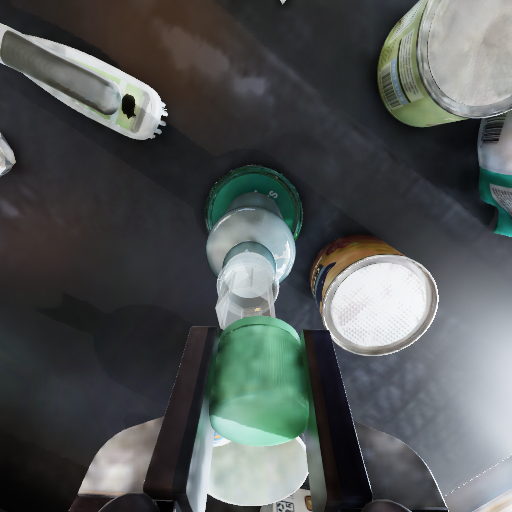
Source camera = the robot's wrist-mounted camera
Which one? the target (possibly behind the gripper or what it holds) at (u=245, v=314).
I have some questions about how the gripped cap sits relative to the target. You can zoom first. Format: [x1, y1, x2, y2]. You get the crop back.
[160, 250, 380, 470]
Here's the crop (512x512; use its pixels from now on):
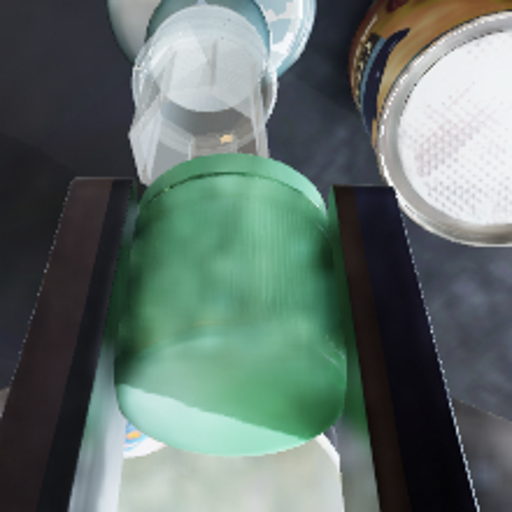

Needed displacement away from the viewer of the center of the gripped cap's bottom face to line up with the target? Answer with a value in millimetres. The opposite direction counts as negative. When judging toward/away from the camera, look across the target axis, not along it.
-4

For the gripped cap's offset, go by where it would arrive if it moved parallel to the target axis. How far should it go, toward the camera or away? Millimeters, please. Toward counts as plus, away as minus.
+4 mm

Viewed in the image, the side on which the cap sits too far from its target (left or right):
Right

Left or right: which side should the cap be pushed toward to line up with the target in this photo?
left

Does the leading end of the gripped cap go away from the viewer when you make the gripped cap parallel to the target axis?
yes

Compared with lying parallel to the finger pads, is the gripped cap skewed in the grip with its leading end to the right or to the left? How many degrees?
0°
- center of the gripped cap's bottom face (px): x=231, y=222
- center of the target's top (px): x=199, y=148
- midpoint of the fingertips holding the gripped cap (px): x=232, y=233
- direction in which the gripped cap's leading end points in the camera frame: [0.01, -0.52, 0.86]

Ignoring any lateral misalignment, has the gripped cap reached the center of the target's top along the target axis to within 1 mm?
no
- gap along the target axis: 11 mm
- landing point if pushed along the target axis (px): x=231, y=175
